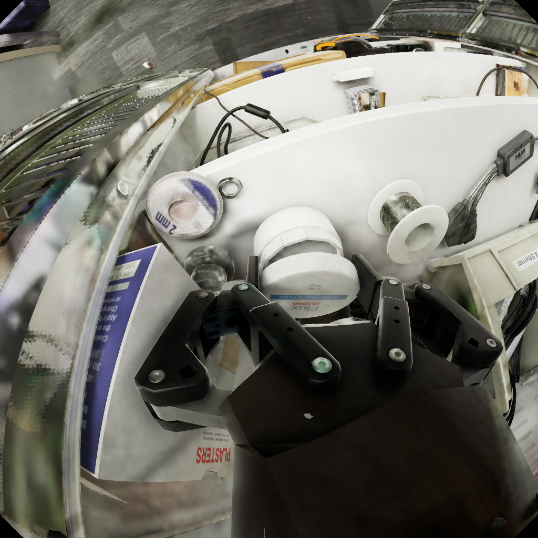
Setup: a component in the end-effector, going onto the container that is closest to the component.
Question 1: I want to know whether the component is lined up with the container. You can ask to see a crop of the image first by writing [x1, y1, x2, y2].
[180, 220, 360, 400]
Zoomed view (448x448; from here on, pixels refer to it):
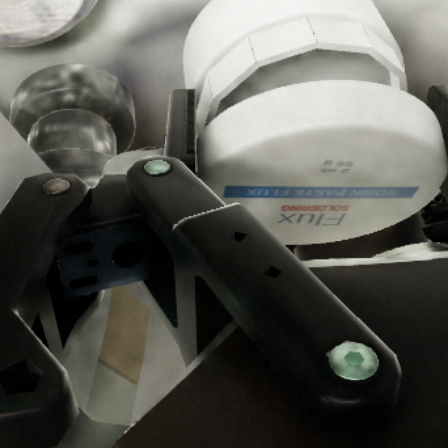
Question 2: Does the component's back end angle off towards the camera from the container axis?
no
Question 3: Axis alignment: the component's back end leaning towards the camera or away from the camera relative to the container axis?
away
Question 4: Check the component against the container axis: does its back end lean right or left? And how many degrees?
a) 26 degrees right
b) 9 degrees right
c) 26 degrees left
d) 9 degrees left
d
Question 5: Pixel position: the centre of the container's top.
[308, 124]
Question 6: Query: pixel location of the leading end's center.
[316, 152]
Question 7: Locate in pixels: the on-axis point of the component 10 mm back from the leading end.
[321, 187]
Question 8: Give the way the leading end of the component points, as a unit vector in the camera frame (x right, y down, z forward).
[-0.04, -0.84, 0.55]
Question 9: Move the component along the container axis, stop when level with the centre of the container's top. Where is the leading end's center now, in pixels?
[307, 125]
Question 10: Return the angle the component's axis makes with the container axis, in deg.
11 degrees
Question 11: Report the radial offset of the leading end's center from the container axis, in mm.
0.3 mm
